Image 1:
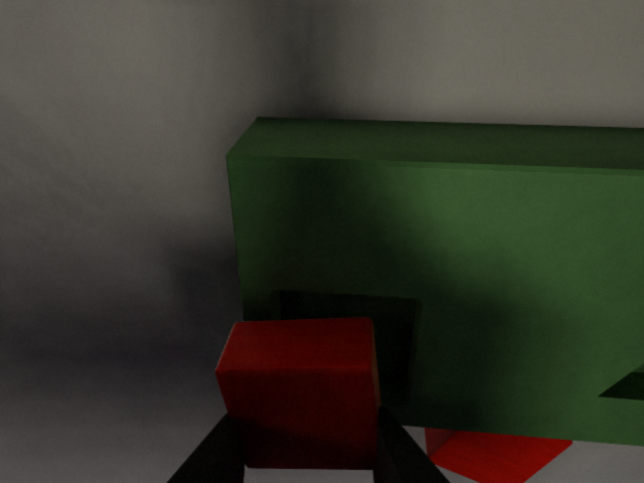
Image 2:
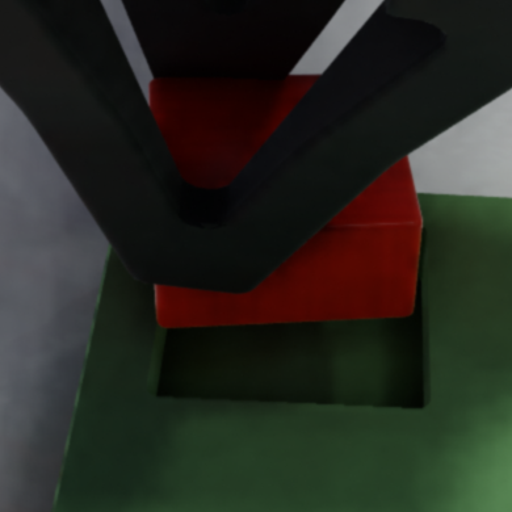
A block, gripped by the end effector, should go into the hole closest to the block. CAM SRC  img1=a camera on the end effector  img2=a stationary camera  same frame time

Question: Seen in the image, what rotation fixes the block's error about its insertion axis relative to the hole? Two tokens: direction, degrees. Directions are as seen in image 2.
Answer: clockwise 7.7
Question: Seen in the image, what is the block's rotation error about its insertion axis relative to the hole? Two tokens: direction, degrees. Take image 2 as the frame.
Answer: anticlockwise 7.7
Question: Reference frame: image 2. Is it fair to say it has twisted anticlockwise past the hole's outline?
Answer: Yes
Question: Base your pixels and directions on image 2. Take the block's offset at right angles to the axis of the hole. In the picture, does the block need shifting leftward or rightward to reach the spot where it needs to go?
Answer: It needs shifting rightward.
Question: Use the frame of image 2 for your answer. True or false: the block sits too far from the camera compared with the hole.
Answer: True
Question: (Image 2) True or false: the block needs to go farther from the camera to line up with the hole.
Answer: False
